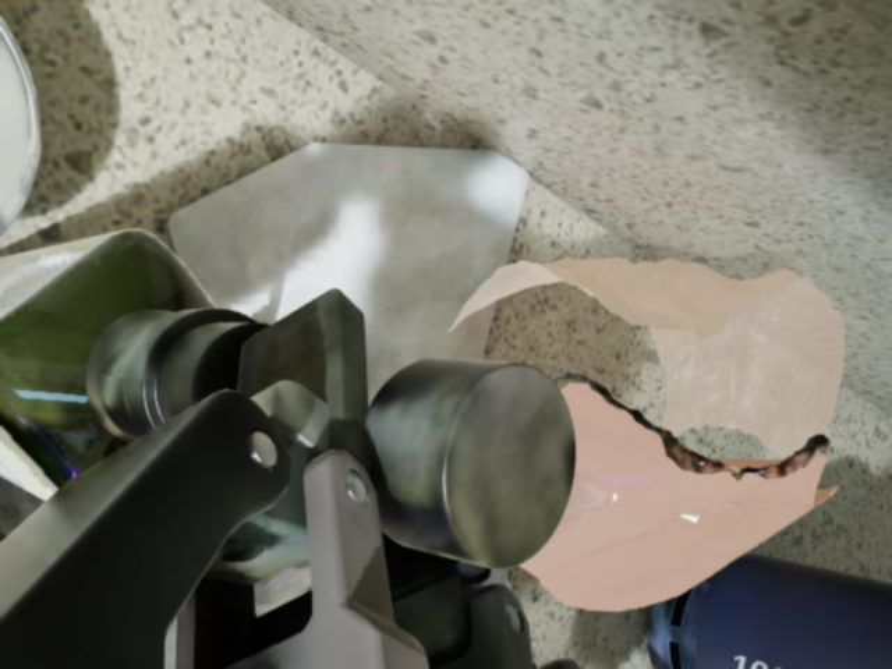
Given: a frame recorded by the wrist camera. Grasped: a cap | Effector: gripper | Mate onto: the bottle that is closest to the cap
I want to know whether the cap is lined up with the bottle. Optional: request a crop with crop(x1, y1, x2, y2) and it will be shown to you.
crop(80, 169, 580, 669)
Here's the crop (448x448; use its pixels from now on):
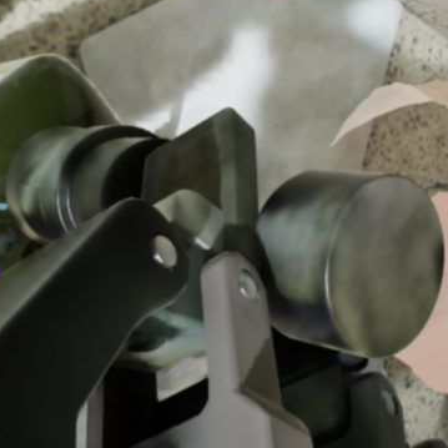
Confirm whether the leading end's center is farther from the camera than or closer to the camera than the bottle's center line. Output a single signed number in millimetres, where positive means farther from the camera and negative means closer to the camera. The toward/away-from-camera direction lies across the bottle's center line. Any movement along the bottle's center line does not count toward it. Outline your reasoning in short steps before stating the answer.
Leading end at (308, 253), bottle at (160, 199)
Gap along the axis ≈ 34.4 mm
Pushed straight on, it lands at (215, 236)
Its miss has a component of 60.4 px farther from the camera
Scale that way ≈ 4.38 px/mm
Offset = 60.4 / 4.38 = 13.8 mm
=> +13.8
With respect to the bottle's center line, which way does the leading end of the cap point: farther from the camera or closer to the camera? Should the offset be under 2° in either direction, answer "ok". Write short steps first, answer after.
Leading end at (308, 253)
10 mm back along its center line: (350, 259)
If it were straight, that would be at (342, 259)
The difference has a component of 8.7 px farther from the camera
At about 4.69 px/mm, that's 8.7 / 4.69 = 1.9 mm
Its tail end leans asin(1.9 / 10) = 11° that way, so its leading end points closer to the camera
=> closer
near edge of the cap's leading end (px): (246, 244)
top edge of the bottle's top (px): (171, 138)
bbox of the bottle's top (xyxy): [101, 137, 214, 261]
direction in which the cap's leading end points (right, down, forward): [-0.72, -0.03, 0.69]
